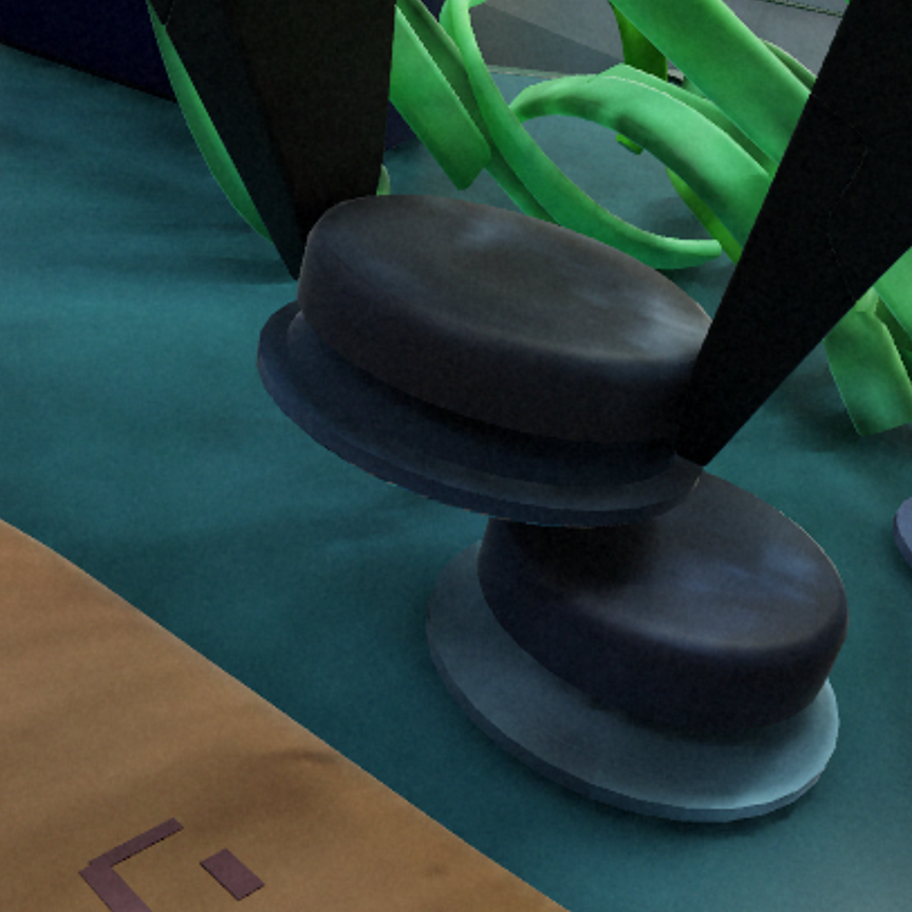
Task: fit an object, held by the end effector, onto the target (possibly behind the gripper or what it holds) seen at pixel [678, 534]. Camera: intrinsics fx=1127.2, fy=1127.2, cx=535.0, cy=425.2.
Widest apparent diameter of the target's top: 362 px
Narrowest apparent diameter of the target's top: 171 px
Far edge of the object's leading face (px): (524, 335)
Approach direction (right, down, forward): [-0.26, 0.86, 0.43]
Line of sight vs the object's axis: 66 deg
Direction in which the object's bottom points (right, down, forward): [-0.29, 0.87, 0.41]
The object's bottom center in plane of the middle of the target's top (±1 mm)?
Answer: No
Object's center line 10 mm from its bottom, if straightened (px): (503, 331)
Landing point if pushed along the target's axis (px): (466, 464)
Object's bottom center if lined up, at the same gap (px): (701, 475)
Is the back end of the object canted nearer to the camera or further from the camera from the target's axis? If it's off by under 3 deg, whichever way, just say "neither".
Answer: neither
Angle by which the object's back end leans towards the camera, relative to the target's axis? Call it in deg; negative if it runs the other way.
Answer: -1
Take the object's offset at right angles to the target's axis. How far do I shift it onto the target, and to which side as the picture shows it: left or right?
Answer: 28.2 mm to the right
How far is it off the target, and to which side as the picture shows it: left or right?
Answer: 28.2 mm to the left
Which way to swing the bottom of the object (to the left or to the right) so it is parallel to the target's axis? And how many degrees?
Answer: Right, 1 deg
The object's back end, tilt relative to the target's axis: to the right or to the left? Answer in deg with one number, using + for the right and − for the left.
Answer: +1
